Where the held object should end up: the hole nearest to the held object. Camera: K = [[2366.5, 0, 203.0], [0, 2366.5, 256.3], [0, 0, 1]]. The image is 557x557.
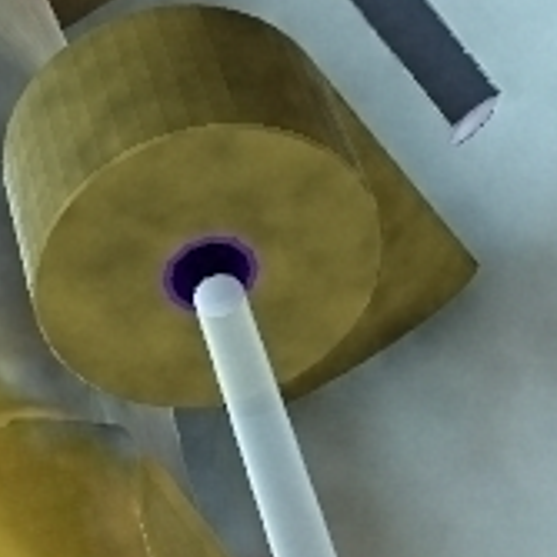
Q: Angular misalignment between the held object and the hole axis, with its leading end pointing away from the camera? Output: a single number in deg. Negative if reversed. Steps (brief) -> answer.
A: If it were straight, the held object would be seen about 41° from end-on
It's seen about 34° from end-on
Its back end leans 41 - 34 = 7° closer to the camera, so its leading end points farther from the camera
So: 7
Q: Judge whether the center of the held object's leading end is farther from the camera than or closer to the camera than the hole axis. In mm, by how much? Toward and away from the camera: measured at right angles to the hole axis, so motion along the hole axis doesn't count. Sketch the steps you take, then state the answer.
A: Leading end at (219, 296), hole at (210, 274)
Gap along the axis ≈ 8.4 mm
Pushed straight in, it lands at (204, 252)
Its miss has a component of 23.4 px closer to the camera
Scale that way ≈ 6.47 px/mm
Offset = 23.4 / 6.47 = 3.6 mm
So: 3.6 mm closer
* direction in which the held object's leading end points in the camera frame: [-0.17, -0.51, 0.84]
